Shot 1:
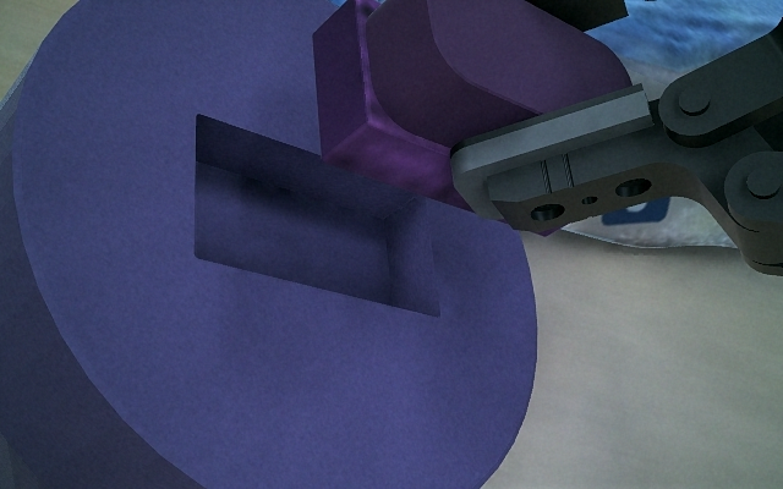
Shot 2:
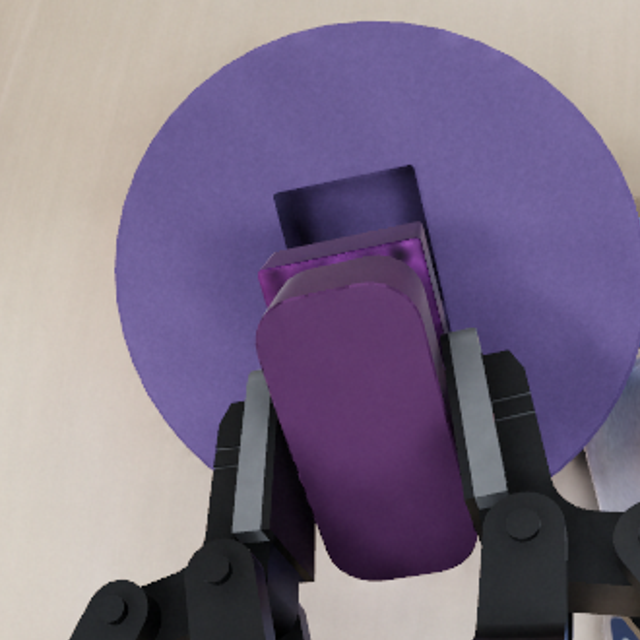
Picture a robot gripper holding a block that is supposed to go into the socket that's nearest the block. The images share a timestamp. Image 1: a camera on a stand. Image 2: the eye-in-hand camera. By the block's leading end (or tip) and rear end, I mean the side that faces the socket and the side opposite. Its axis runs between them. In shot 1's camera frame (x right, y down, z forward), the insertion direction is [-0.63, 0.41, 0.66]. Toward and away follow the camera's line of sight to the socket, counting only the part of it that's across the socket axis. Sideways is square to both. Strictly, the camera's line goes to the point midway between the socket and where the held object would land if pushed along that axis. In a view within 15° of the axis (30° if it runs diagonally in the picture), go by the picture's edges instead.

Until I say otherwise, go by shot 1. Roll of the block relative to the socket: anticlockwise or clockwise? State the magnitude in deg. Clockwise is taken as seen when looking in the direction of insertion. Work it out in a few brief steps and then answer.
Across its leading end, its midline runs from (425, 81) to (443, 204)
Matched to the socket, that would run from (426, 81) to (443, 204)
So it's rolled about 1° anticlockwise
So: Anticlockwise, 1 degree

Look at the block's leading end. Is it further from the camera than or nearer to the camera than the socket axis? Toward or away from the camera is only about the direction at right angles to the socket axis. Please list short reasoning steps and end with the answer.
Shot 1: leading end at (434, 141), socket at (324, 220)
Shot 2: leading end at (383, 374), socket at (373, 306)
Let g be the gap along the axis, d the offset away from shot 1's camera, and s the offset downward in shot 1
s ≈ 0.3 mm
In shot 1 it looks 29.0 mm out along the axis: 0.72 g + 0.69 d = 29.0
In shot 2 it looks 5.9 mm across the axis (right is positive): 0.94 d - 0.33 s = 5.9
Solving: g = 34.2 mm, d = 6.4 mm
So: Further

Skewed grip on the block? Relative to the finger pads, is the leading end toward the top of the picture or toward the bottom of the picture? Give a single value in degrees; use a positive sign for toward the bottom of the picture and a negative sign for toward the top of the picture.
0

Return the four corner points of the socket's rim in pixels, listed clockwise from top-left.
(194, 111), (424, 191), (440, 318), (193, 257)

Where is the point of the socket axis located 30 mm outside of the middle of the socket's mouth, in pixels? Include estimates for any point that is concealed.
(406, 159)

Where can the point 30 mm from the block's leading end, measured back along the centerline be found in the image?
(536, 65)

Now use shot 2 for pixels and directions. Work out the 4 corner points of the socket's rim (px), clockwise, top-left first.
(272, 193), (414, 162), (468, 408), (337, 431)

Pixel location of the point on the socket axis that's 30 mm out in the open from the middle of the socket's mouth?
(361, 350)

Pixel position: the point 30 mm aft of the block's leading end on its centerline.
(371, 444)

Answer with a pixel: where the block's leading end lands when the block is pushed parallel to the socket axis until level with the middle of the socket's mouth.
(393, 320)

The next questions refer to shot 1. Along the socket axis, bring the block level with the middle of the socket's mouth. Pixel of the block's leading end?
(340, 210)
